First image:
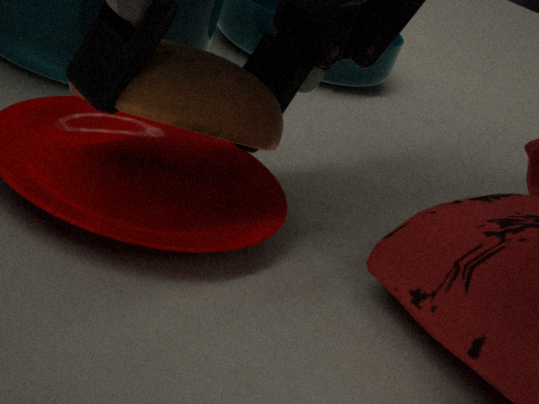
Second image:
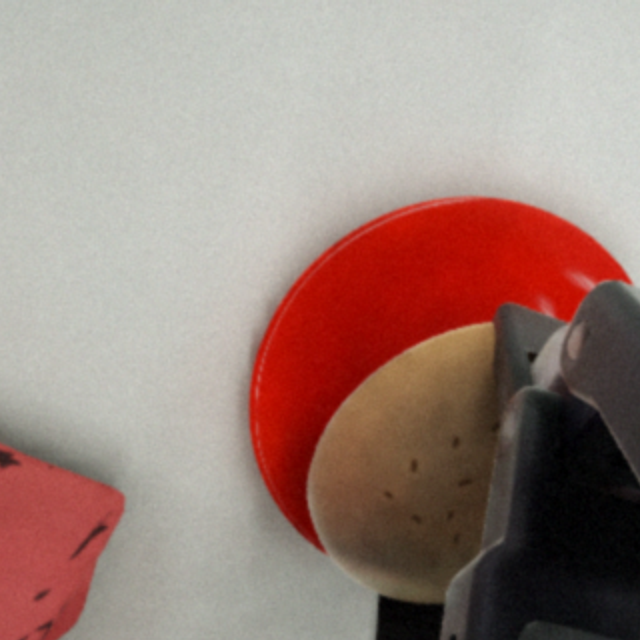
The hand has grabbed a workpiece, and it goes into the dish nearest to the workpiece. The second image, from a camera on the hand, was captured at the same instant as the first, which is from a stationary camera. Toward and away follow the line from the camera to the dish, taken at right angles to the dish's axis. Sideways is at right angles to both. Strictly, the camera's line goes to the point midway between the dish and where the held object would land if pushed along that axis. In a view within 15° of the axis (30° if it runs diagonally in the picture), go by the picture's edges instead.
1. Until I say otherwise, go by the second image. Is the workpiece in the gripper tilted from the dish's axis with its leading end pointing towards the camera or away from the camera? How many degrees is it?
19.5° towards
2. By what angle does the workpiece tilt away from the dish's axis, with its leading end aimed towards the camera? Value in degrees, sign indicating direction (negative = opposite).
19.5
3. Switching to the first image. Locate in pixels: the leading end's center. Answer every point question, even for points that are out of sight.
[172, 123]
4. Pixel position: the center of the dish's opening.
[148, 164]
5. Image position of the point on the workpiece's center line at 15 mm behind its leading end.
[185, 78]
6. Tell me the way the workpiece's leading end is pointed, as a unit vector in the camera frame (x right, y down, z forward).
[-0.30, 0.95, 0.10]
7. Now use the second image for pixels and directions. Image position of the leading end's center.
[463, 448]
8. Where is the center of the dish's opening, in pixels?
[462, 412]
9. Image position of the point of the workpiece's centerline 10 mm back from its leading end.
[480, 480]
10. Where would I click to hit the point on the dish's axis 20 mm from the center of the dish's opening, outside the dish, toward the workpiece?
[484, 447]
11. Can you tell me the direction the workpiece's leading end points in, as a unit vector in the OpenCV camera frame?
[-0.37, -0.57, 0.73]
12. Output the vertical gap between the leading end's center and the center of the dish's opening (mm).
16
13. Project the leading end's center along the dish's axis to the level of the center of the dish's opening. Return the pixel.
[447, 419]
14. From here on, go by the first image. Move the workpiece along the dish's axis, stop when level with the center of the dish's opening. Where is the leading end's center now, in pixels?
[159, 168]
